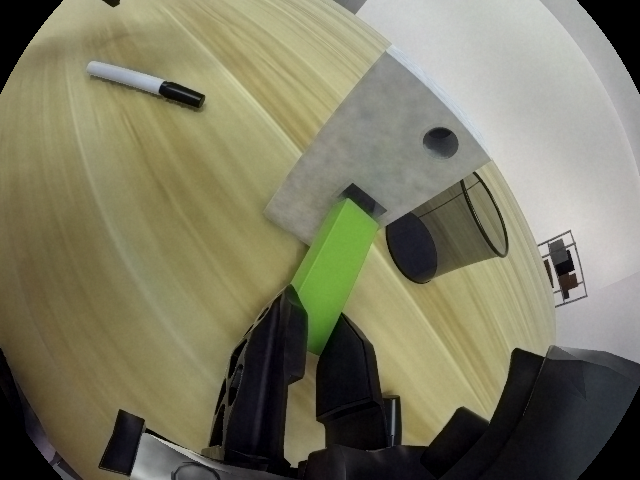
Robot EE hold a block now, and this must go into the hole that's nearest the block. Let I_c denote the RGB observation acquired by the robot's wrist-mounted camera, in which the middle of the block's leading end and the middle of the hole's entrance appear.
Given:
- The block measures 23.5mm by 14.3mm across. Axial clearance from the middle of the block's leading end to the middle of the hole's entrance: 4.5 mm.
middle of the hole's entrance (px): [361, 203]
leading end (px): [356, 214]
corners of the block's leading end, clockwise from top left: [333, 204], [348, 196], [379, 224], [362, 230]
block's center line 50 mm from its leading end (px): [315, 298]
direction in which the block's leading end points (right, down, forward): [0.43, -0.81, 0.40]
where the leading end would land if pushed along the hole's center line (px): [358, 209]
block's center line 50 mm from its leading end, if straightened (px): [326, 297]
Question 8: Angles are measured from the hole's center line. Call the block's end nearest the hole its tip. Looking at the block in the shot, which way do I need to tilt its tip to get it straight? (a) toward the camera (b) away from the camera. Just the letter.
b
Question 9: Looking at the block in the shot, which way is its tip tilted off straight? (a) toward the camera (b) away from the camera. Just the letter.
a
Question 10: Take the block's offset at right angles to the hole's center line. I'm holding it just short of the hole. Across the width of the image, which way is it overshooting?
To the left.
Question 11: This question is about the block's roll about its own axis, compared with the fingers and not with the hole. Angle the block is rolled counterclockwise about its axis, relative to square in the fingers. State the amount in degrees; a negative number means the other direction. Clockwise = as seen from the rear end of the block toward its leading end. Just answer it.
-2
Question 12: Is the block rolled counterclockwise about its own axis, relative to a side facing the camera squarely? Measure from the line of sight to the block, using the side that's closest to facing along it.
no
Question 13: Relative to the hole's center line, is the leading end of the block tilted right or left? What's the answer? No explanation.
right
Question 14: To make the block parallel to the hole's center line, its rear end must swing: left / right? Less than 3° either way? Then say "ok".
right
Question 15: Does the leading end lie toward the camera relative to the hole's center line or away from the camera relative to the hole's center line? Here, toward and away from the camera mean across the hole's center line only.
away
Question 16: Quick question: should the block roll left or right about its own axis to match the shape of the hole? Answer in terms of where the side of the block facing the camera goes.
left
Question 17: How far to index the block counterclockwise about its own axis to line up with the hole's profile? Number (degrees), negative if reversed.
+6
